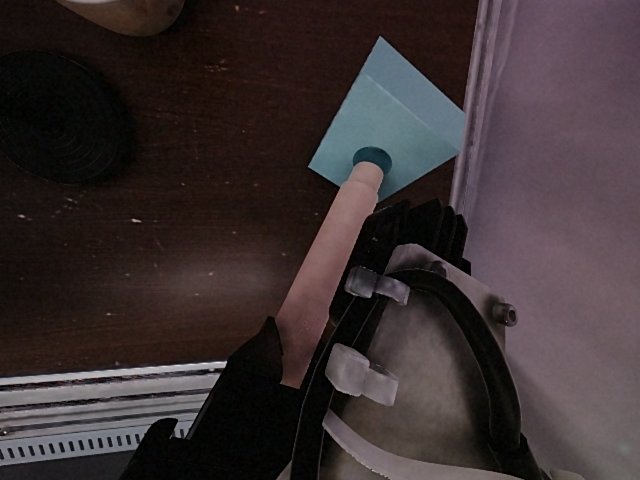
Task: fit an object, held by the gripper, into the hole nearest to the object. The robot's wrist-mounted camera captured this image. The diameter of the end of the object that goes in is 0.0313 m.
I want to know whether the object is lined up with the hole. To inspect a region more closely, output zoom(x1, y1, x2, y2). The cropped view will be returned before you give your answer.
zoom(270, 110, 480, 320)
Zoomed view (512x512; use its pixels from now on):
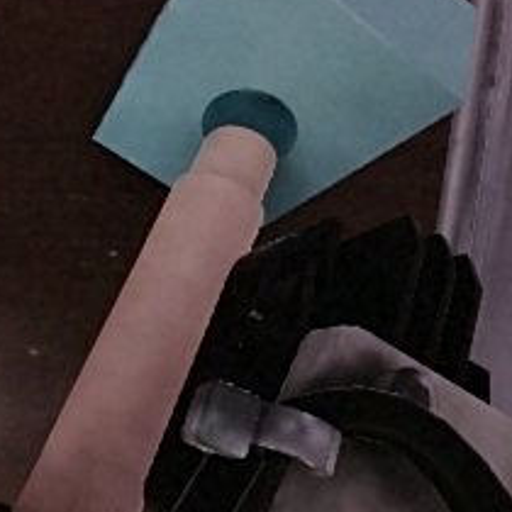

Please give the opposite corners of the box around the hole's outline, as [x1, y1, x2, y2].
[201, 88, 297, 166]

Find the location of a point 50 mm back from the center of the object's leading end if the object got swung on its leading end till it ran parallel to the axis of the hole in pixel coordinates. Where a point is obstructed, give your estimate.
[197, 272]

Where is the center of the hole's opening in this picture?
[247, 130]

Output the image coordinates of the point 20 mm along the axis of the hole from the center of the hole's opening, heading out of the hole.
[231, 175]

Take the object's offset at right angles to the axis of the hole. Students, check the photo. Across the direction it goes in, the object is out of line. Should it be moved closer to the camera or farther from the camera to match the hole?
Closer

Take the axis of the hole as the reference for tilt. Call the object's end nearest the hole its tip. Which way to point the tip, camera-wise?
Away from the camera.

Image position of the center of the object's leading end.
[241, 149]

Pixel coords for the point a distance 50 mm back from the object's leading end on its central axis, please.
[182, 279]

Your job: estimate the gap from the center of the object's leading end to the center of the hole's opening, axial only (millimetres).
5.1 mm

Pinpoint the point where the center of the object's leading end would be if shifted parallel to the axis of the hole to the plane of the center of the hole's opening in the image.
[245, 138]
